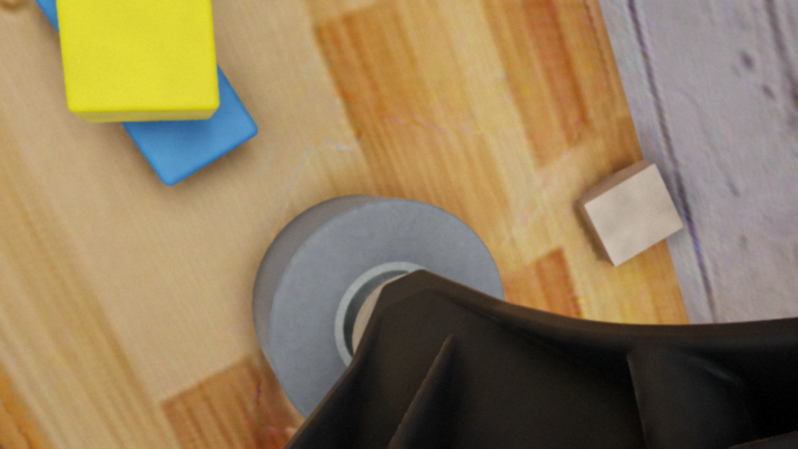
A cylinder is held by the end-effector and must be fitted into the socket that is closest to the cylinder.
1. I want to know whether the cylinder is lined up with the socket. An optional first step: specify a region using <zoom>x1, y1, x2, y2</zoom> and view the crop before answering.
<zoom>230, 160, 500, 430</zoom>
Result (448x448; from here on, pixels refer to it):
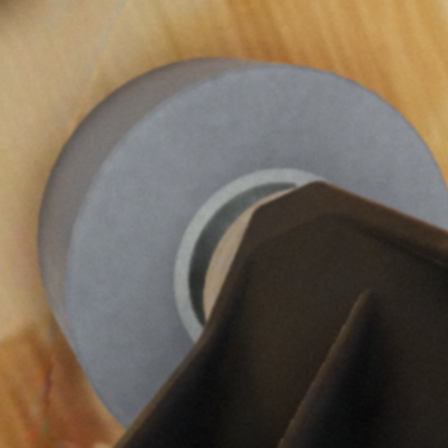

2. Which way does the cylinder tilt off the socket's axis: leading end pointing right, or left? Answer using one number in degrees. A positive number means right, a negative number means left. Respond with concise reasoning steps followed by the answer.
Leading end at (292, 283)
10 mm back along its center line: (325, 303)
If it were straight, that would be at (317, 300)
The difference has a component of 8.9 px right
At about 6.34 px/mm, that's 8.9 / 6.34 = 1.4 mm
Its back end leans asin(1.4 / 10) = 8° that way, so its leading end points left
=> -8

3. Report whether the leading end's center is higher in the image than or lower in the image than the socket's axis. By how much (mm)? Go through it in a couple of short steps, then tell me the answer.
Leading end at (292, 283), socket at (276, 272)
Gap along the axis ≈ 21.0 mm
Pushed straight in, it lands at (249, 254)
Its miss has a component of 20.8 px up in the image
Scale that way ≈ 5.61 px/mm
Offset = 20.8 / 5.61 = 3.7 mm
=> Higher, 3.7 mm

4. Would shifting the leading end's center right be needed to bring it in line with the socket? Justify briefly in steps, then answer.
Leading end at (292, 283), socket at (276, 272)
Gap along the axis ≈ 21.0 mm
Pushed straight in, it lands at (249, 254)
Its miss has a component of 27.4 px left
Scale that way ≈ 5.4 px/mm
Offset = 27.4 / 5.4 = 5.1 mm
=> Yes

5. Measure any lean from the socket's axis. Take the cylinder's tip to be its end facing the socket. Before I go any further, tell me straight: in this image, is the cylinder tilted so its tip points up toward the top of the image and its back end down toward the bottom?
Yes

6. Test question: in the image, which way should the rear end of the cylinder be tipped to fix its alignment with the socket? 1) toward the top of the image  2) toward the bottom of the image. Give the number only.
1
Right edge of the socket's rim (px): (359, 265)
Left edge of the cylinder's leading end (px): (202, 297)
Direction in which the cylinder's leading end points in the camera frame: [-0.48, -0.15, 0.87]
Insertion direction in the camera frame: [-0.35, -0.08, 0.93]
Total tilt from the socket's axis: 9°
